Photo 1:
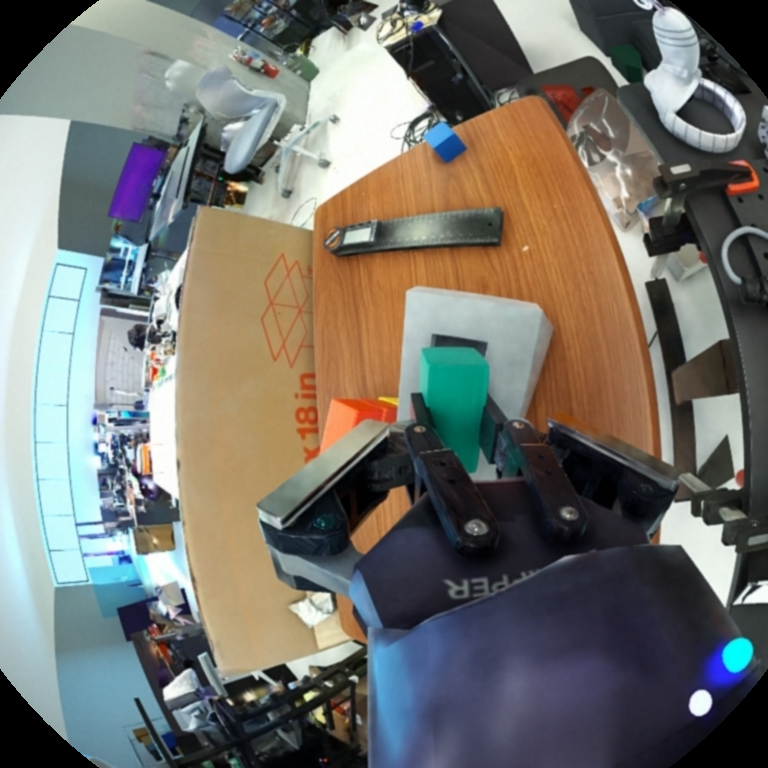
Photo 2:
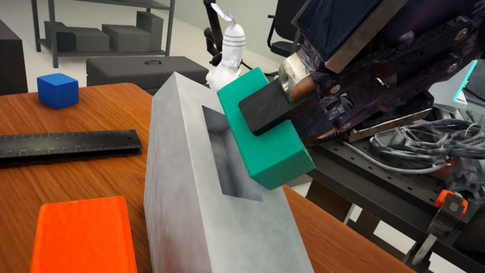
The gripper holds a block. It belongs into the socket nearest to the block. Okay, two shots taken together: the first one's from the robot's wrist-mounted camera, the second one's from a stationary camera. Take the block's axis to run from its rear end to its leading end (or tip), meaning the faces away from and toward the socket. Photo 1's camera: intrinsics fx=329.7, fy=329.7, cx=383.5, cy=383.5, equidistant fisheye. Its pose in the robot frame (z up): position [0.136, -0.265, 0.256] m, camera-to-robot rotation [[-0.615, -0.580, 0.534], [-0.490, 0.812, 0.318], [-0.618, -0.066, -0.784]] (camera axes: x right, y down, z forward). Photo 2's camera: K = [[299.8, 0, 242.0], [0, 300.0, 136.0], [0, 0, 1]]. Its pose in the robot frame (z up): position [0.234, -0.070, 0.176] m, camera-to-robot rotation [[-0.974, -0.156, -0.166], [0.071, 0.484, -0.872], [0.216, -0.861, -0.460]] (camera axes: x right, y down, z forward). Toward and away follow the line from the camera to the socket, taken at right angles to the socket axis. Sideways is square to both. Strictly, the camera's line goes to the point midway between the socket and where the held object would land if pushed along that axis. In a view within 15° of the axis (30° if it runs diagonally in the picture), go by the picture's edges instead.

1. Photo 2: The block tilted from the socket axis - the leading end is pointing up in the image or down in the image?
up
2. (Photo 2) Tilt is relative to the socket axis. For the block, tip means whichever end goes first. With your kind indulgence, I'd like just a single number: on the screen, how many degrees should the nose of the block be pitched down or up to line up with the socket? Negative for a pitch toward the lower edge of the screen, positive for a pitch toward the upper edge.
-9°
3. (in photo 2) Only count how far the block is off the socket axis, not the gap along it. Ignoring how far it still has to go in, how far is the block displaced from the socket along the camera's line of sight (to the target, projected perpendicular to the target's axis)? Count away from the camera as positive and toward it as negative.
-3 mm
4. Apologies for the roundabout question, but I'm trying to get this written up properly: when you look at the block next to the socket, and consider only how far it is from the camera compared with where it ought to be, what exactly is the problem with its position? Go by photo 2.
It's too close to the camera
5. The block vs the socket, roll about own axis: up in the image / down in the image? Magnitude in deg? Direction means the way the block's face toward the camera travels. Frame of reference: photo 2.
4° down
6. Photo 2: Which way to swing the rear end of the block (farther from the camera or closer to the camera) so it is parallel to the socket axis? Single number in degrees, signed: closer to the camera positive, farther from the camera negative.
16
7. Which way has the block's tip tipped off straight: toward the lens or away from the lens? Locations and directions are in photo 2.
Toward the lens, by 16°.
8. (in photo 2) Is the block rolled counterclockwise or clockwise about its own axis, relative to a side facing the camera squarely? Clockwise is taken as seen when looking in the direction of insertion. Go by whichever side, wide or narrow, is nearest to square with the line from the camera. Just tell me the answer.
clockwise
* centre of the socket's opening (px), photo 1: (452, 389)
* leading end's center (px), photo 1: (444, 399)
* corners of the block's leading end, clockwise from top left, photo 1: (419, 346), (473, 346), (464, 444), (416, 446)
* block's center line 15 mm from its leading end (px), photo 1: (449, 411)
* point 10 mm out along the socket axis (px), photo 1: (450, 396)
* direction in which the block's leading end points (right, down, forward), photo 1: [-0.01, -0.37, 0.93]
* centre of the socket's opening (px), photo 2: (231, 151)
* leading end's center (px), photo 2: (242, 140)
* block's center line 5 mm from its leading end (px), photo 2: (249, 135)
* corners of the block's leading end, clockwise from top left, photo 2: (215, 90), (236, 112), (270, 192), (249, 178)
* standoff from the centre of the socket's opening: 12 mm
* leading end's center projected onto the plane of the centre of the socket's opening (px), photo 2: (228, 151)
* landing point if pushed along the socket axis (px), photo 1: (447, 390)
